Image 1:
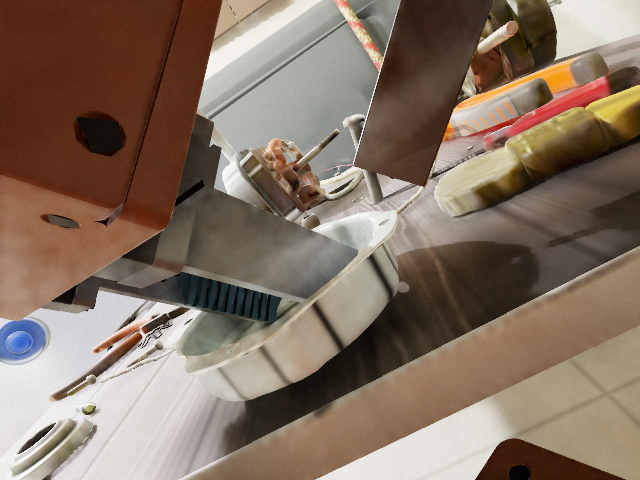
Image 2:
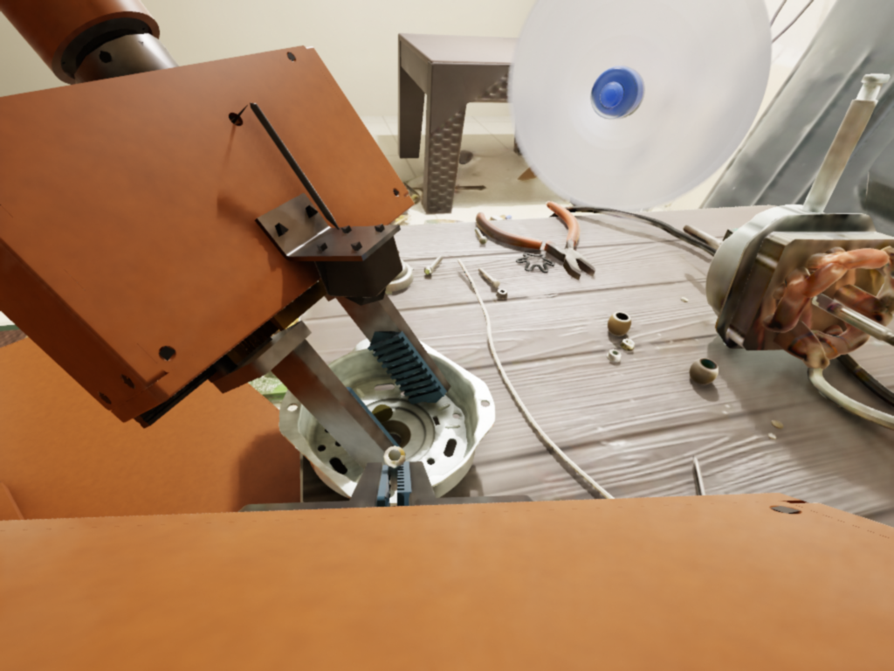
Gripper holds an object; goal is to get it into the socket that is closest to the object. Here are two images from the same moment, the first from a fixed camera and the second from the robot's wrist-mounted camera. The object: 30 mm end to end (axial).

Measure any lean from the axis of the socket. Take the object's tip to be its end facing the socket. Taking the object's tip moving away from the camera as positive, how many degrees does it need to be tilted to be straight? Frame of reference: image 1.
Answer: -2°

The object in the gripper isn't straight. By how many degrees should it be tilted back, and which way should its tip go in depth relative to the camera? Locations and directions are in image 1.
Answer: 2°, tip toward the camera

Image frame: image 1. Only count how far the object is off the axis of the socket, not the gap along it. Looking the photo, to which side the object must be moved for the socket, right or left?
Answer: Left

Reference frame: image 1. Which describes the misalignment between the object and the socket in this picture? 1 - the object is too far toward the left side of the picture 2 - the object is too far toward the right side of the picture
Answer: 2

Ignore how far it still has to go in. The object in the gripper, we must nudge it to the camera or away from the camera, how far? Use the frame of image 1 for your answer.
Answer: To the camera, 2.4 mm.

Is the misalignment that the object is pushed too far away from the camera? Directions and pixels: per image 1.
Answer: Yes
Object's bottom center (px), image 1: [378, 201]
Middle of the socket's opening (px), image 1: [384, 222]
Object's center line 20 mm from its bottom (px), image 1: [361, 145]
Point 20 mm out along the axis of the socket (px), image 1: [355, 172]
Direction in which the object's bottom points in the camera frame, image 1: [0.33, 0.91, 0.27]
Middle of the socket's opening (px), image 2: [388, 492]
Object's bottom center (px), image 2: [395, 486]
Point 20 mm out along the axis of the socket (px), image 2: [387, 463]
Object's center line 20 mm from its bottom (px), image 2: [394, 466]
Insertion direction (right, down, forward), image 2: [-0.06, 0.77, 0.64]
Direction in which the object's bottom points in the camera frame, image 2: [-0.08, 0.61, 0.79]
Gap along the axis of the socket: 6.8 mm
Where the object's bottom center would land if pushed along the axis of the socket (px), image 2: [395, 495]
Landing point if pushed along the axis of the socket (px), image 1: [388, 218]

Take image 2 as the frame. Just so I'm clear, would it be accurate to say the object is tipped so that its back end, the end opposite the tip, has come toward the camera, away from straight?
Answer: Yes

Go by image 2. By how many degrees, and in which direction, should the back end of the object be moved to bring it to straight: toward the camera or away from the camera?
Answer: 12°, away from the camera

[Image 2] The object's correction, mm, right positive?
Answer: -2.6 mm

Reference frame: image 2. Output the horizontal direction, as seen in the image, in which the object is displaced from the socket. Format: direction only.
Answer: right
